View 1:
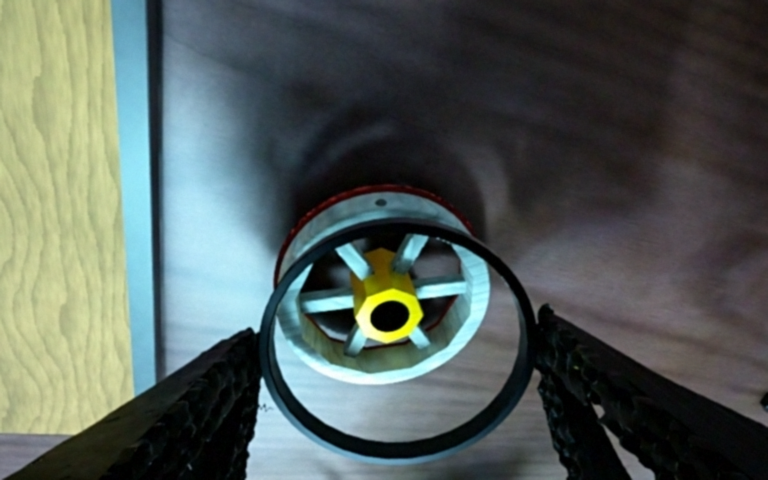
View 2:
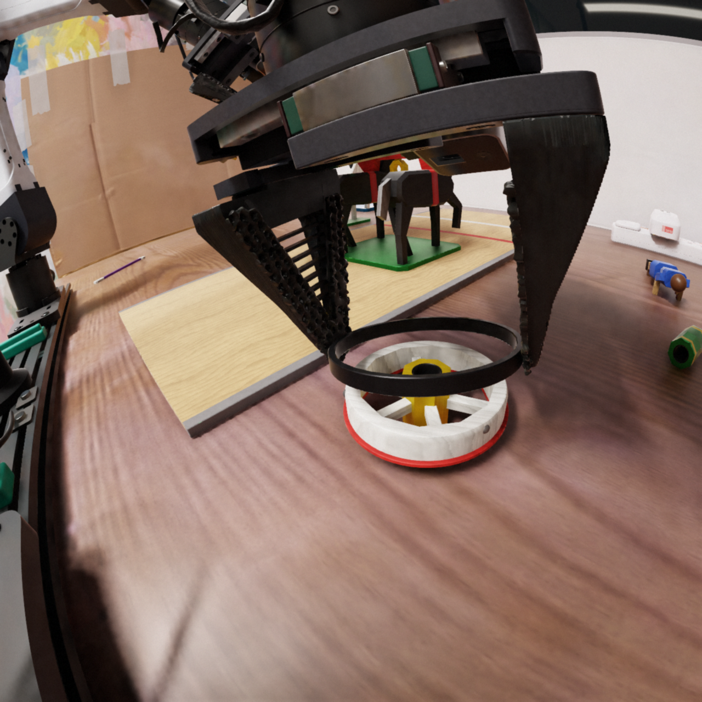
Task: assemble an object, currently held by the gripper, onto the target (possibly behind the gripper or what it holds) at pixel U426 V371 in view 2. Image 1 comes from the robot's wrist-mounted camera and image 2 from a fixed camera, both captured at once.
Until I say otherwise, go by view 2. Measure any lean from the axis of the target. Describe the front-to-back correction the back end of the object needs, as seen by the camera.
Leaning toward the camera

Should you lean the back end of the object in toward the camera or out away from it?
toward

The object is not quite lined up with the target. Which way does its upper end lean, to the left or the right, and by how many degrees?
To the left, 3°

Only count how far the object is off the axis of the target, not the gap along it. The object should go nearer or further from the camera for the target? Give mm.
Further, 2 mm.

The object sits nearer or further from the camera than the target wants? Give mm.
Nearer, 2 mm.

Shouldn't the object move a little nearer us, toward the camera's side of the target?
No
